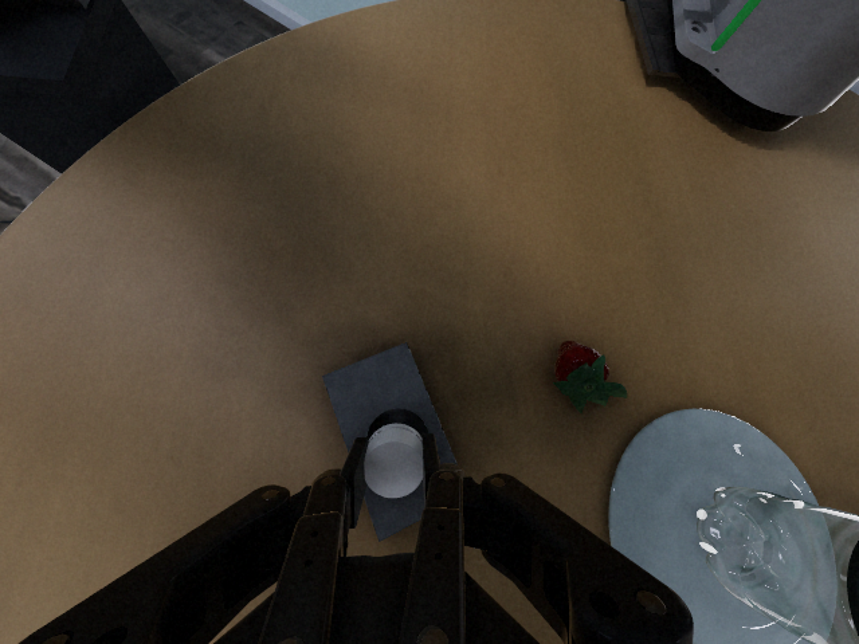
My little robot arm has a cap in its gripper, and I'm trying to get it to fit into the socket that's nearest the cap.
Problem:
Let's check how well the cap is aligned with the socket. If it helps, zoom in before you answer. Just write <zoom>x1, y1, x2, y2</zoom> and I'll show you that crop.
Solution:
<zoom>310, 390, 470, 550</zoom>
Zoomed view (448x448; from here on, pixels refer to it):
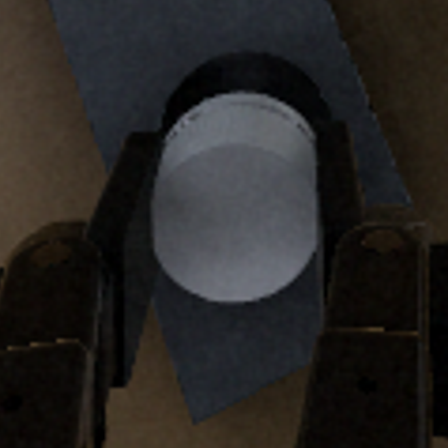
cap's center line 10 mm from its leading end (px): (237, 200)
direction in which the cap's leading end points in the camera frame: [-0.05, -0.11, 0.99]
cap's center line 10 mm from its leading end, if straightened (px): (240, 179)

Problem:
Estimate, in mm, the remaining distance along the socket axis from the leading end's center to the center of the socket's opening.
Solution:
Unclear when looking along the axis: roughly 0 to 14 mm. A side view would help.
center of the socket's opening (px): (245, 146)
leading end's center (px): (241, 170)
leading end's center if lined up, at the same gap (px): (245, 150)

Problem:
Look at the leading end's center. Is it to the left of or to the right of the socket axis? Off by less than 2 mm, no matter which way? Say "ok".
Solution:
ok

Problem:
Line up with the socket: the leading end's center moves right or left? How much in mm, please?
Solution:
0.8 mm right

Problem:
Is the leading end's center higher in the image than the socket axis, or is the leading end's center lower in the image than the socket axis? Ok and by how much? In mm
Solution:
3.4 mm lower

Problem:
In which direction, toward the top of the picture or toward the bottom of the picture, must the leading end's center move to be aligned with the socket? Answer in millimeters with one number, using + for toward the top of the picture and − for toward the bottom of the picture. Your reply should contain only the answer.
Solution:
3.4

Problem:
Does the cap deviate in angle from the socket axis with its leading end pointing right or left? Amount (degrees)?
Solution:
3° right
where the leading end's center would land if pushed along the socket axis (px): (241, 165)
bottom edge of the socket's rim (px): (243, 247)
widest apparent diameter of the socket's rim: 198 px
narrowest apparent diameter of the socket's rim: 182 px
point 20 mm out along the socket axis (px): (245, 163)
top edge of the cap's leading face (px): (241, 92)

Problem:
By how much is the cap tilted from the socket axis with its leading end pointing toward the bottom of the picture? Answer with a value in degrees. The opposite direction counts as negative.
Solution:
-21

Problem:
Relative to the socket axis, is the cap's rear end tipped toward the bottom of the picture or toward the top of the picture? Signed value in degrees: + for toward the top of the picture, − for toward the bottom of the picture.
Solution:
-21
